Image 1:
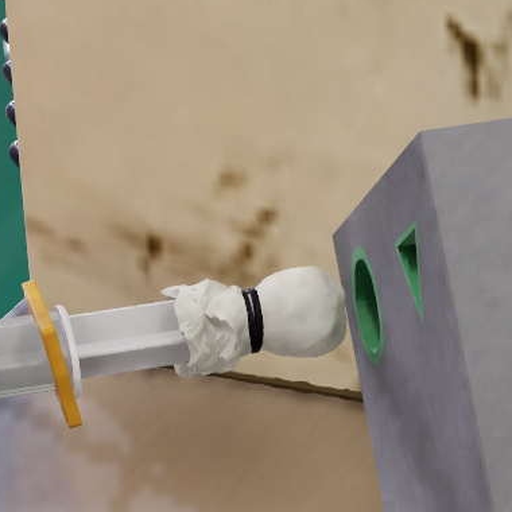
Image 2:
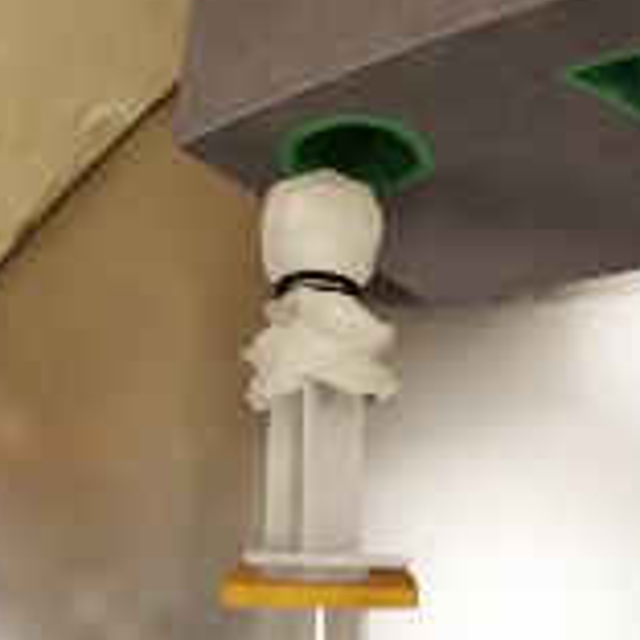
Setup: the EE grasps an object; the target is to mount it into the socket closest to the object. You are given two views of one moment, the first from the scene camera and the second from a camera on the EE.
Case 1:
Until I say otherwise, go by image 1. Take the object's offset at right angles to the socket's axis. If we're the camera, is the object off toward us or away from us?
away from us
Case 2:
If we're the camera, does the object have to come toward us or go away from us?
toward us
